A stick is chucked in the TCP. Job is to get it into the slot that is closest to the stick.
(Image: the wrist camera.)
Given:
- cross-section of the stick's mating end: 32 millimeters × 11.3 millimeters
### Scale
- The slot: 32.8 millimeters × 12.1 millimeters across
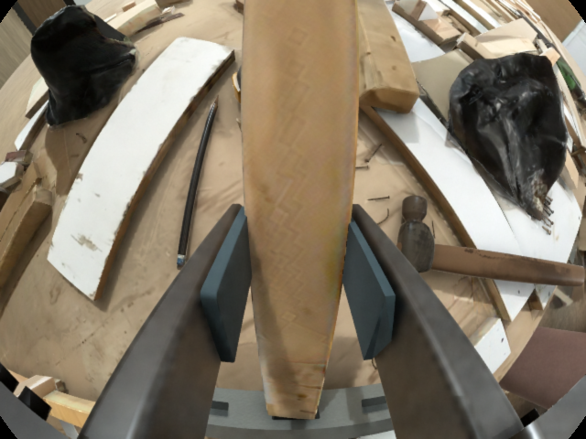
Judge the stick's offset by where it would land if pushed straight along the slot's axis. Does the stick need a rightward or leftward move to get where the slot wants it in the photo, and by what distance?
Rightward, 3 mm

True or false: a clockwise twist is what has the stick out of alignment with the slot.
True

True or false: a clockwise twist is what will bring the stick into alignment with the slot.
False

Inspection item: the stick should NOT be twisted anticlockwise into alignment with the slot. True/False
False

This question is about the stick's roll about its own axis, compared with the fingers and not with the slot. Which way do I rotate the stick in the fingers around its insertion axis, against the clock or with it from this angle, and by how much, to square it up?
Against the clock, 7°

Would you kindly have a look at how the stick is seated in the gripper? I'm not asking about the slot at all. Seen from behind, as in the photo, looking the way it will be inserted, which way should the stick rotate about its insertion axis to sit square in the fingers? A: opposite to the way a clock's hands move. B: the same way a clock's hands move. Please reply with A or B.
A

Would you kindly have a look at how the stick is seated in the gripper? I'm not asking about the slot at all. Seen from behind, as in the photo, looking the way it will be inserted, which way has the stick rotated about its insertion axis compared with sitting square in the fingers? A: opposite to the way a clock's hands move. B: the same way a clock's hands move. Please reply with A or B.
B
